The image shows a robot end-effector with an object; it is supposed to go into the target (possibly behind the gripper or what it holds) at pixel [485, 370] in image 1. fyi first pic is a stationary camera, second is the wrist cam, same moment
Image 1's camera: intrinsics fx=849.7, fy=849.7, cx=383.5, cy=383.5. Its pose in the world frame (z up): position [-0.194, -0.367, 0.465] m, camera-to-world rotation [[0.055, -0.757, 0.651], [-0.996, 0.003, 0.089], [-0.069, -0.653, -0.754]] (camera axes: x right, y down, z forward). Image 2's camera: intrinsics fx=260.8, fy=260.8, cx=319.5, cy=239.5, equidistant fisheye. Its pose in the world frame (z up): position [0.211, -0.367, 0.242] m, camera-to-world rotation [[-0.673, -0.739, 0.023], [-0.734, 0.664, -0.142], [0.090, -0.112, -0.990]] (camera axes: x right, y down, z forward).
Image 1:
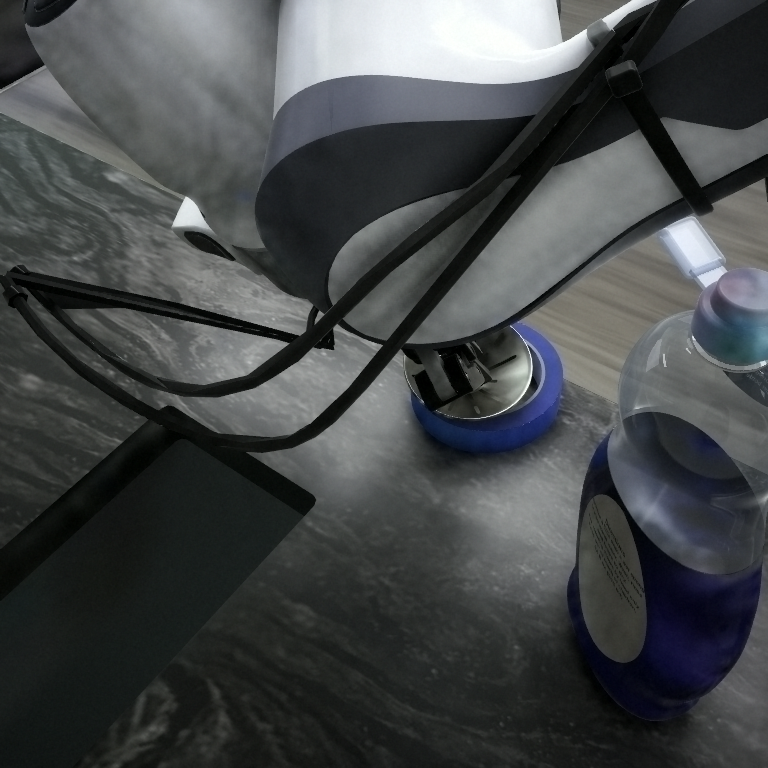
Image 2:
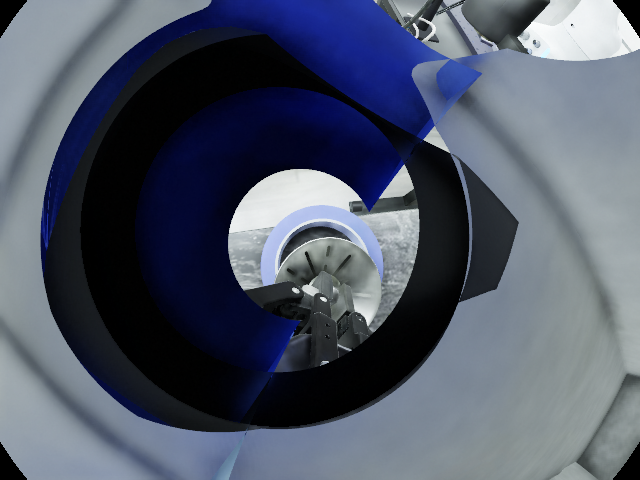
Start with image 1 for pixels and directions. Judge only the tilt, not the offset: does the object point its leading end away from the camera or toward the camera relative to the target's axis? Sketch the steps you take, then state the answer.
Leading end at [466, 376]
10 mm back along its center line: [467, 368]
If it were straight, that would be at [466, 366]
The difference has a component of 1.9 px toward the camera
At about 1.13 px/mm, that's 1.9 / 1.13 = 1.7 mm
Its rear end leans asin(1.7 / 10) = 10° that way, so its leading end points away from the camera
So: Away

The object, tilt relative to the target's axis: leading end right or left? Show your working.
Leading end at [466, 376]
10 mm back along its center line: [467, 368]
If it were straight, that would be at [466, 366]
The difference has a component of 0.9 px right
At about 1.52 px/mm, that's 0.9 / 1.52 = 0.6 mm
Its rear end leans asin(0.6 / 10) = 3° that way, so its leading end points left
So: Left

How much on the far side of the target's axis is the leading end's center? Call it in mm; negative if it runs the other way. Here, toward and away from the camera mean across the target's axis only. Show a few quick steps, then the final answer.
Leading end at [466, 376], target at [485, 370]
Gap along the axis ≈ 9.5 mm
Pushed straight in, it lands at [466, 386]
Its miss has a component of 16.3 px toward the camera
Scale that way ≈ 1.1 px/mm
Offset = 16.3 / 1.1 = 14.8 mm
So: -14.8
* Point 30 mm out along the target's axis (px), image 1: [486, 340]
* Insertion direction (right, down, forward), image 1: [0.07, 0.65, 0.75]
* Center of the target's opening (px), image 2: [323, 266]
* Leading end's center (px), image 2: [324, 291]
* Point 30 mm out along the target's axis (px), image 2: [327, 266]
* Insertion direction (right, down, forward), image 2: [-0.09, 0.11, 0.99]
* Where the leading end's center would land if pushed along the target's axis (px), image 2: [323, 290]
